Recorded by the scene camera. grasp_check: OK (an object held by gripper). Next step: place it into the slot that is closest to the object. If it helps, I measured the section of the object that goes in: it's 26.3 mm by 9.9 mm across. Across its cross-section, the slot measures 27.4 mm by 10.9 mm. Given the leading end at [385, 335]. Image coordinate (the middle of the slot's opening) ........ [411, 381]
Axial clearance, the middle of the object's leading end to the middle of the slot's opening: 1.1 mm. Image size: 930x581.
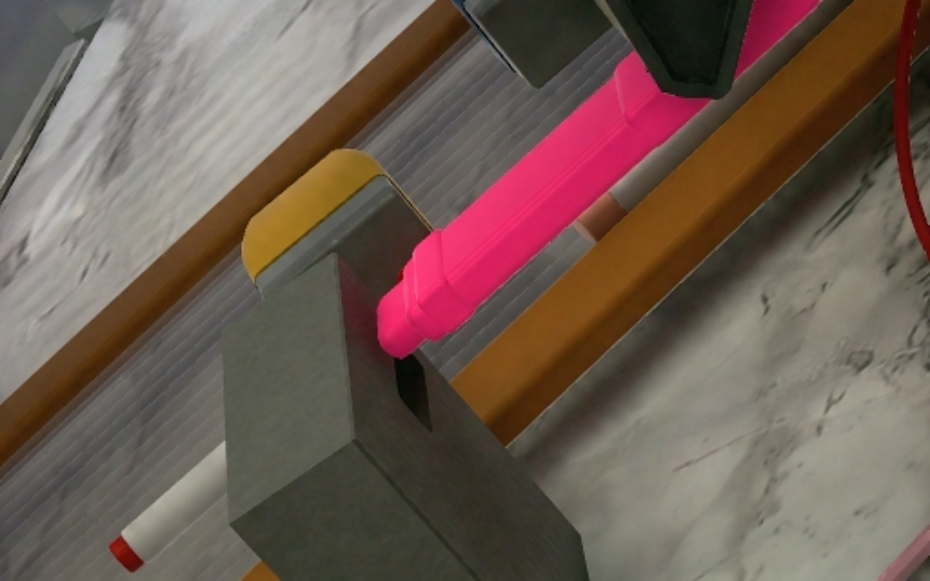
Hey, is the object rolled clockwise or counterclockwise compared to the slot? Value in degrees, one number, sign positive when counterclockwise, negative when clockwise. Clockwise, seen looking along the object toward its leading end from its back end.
-4
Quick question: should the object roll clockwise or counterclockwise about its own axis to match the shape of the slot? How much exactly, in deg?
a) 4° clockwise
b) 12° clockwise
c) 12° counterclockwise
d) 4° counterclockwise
d
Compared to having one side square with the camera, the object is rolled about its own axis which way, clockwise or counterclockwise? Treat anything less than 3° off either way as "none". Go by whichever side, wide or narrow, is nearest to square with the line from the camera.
Counterclockwise
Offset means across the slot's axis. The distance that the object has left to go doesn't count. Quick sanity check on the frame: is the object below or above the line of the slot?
Above
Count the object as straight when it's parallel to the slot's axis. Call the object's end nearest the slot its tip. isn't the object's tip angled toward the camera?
no
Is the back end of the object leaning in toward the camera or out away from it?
toward
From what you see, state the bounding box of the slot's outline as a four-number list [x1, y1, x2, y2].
[389, 327, 433, 436]
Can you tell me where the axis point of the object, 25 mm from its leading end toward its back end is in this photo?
[479, 250]
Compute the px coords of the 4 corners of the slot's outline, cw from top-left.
[389, 327], [423, 366], [433, 436], [398, 396]
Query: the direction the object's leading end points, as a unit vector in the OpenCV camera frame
[-0.72, 0.64, 0.26]
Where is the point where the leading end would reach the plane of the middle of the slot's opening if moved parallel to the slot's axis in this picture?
[380, 339]
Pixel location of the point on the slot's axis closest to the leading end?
[415, 377]
